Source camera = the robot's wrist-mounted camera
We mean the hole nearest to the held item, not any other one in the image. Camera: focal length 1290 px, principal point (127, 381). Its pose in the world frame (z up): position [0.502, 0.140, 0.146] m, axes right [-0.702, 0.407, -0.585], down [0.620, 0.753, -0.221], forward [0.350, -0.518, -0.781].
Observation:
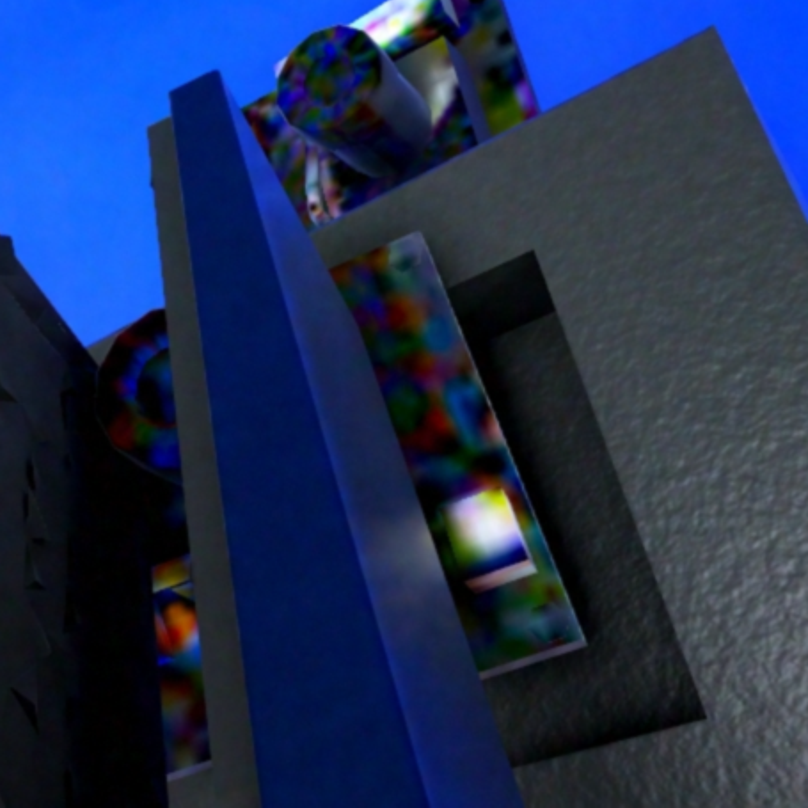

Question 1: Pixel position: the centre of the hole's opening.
(386, 547)

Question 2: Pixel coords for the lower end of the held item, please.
(292, 508)

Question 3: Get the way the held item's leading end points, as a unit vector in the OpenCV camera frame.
[0.42, 0.34, 0.84]

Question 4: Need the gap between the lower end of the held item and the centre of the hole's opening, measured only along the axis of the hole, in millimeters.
5

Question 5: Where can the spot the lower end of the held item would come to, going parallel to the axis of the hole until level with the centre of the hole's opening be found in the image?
(321, 516)

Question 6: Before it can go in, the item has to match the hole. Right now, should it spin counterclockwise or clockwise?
clockwise

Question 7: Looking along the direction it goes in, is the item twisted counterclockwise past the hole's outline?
Yes.

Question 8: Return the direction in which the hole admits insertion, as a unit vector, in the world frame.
[0.00, 0.00, -1.00]

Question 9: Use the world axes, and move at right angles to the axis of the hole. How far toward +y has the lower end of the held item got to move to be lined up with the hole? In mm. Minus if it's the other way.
6

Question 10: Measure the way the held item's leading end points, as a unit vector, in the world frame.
[0.21, -0.01, -0.98]

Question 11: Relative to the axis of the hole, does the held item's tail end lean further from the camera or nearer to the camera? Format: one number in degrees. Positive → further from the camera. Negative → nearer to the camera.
-8.3

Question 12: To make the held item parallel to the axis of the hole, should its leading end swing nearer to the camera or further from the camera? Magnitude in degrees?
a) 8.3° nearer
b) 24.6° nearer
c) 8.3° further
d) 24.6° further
a

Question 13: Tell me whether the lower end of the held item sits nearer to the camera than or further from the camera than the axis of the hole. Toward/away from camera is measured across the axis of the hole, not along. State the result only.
Further

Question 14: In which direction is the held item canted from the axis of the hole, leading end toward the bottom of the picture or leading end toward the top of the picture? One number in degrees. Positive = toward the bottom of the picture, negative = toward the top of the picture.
9.1

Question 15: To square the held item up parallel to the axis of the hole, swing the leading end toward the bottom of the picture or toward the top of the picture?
Up
